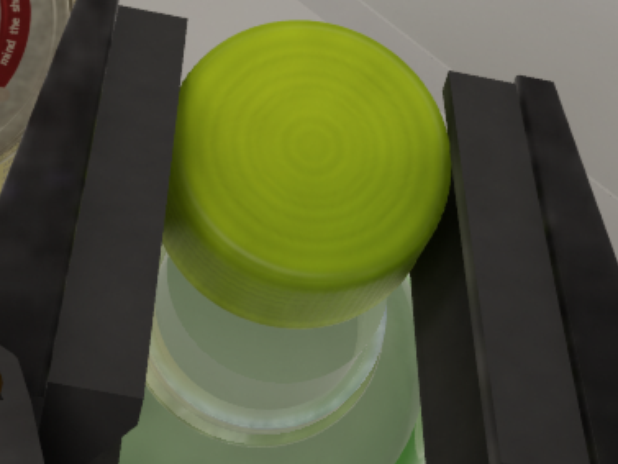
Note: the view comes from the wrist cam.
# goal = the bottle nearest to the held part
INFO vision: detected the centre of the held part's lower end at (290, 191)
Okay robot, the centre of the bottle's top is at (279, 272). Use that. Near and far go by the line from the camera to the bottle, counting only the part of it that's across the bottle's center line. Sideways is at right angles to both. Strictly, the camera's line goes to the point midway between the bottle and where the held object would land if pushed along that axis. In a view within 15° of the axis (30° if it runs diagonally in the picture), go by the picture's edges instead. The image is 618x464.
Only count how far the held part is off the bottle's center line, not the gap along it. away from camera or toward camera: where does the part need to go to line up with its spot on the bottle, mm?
toward camera, 3.0 mm

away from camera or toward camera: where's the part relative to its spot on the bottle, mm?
away from camera, 3.0 mm

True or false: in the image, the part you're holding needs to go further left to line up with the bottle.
False

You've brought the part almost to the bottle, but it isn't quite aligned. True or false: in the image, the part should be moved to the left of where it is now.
False
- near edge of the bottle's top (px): (229, 370)
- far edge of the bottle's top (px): (325, 179)
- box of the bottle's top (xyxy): [166, 166, 388, 382]
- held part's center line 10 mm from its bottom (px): (307, 156)
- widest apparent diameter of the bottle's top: 226 px
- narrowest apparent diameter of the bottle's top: 212 px
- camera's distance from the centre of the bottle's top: 21.0 cm
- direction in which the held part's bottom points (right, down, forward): [-0.17, 0.45, 0.88]
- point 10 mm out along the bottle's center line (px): (294, 242)
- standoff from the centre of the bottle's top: 15.1 mm
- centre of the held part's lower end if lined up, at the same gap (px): (302, 227)
